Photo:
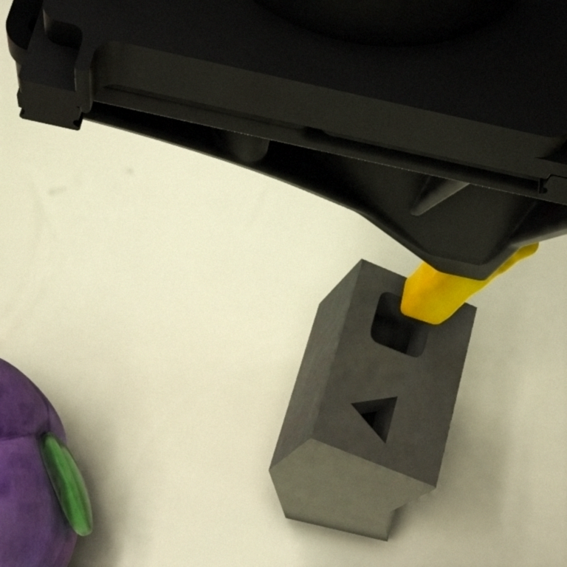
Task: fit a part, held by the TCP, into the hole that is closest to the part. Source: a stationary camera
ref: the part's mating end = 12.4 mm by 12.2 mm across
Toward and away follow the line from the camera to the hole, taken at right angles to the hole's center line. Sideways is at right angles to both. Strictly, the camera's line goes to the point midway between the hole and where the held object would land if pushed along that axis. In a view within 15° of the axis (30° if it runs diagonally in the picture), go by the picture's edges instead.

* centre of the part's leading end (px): [419, 303]
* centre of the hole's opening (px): [401, 324]
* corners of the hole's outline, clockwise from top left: [381, 288], [434, 310], [421, 361], [367, 339]
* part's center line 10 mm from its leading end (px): [435, 290]
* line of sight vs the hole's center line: 31.3 degrees
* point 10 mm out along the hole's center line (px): [416, 311]
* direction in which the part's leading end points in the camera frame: [-0.32, 0.37, 0.87]
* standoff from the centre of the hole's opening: 7.2 mm
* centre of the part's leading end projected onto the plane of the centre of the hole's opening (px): [408, 313]
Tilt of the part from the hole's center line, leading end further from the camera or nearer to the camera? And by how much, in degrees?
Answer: nearer, 0.8 degrees
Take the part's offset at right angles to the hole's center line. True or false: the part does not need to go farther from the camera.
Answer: True
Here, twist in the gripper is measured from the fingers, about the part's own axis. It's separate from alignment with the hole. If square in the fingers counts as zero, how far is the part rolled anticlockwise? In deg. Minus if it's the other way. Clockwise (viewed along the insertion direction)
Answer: -1.6
